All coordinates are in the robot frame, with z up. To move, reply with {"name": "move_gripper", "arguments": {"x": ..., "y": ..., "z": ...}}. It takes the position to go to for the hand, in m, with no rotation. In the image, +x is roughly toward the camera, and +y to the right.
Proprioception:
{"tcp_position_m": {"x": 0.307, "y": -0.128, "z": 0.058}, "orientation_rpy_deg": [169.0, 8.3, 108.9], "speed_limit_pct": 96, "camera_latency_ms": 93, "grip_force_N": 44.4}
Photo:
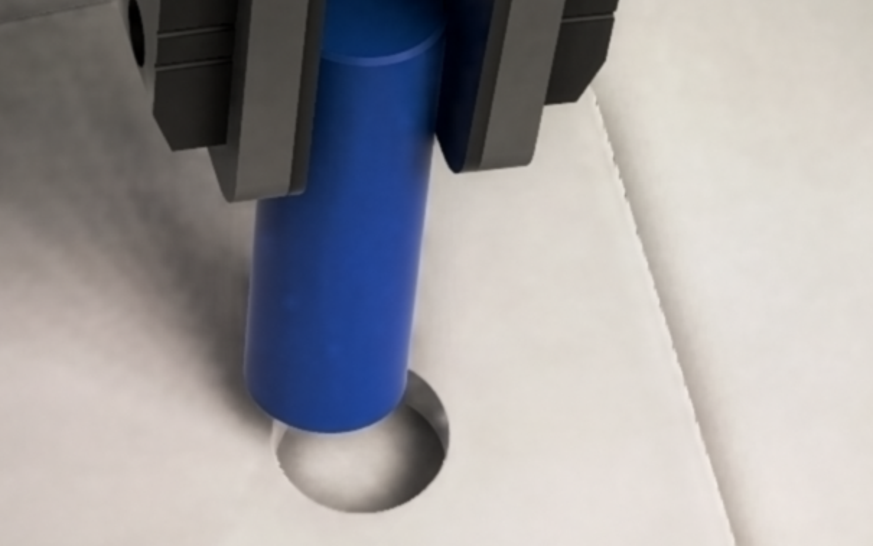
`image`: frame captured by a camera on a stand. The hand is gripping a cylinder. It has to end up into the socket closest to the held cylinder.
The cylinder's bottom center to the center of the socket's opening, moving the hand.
{"name": "move_gripper", "arguments": {"x": 0.312, "y": -0.124, "z": 0.056}}
